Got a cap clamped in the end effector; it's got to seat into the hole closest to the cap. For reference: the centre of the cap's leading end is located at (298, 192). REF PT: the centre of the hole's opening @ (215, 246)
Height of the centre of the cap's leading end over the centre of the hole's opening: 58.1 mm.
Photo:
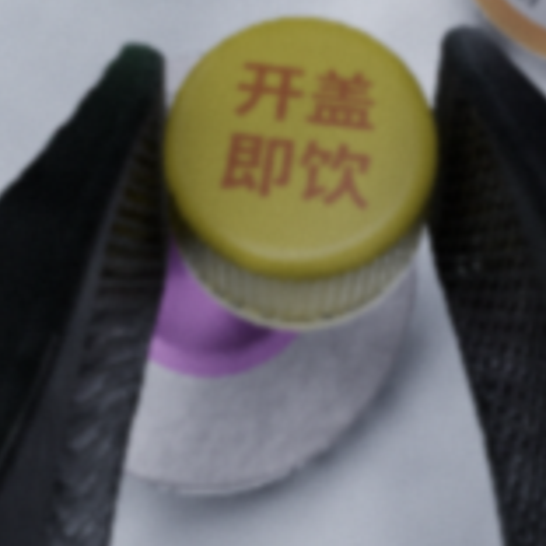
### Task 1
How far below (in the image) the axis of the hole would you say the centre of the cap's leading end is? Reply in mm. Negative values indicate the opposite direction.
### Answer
6.2
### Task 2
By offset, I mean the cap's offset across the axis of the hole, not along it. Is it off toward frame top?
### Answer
No
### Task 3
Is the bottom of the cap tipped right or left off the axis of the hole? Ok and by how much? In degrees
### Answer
1.9° right
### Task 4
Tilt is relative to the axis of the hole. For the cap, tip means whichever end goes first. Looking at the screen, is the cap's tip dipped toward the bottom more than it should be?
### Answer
Yes
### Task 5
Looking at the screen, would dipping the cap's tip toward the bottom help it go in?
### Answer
No
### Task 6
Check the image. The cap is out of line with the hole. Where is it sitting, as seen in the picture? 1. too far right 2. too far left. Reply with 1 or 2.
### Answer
1
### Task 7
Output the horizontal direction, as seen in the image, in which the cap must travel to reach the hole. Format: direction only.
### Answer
left
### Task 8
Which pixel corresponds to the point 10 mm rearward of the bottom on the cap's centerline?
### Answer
(300, 157)
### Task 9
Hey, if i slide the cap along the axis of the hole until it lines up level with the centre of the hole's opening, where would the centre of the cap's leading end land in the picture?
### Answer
(281, 286)
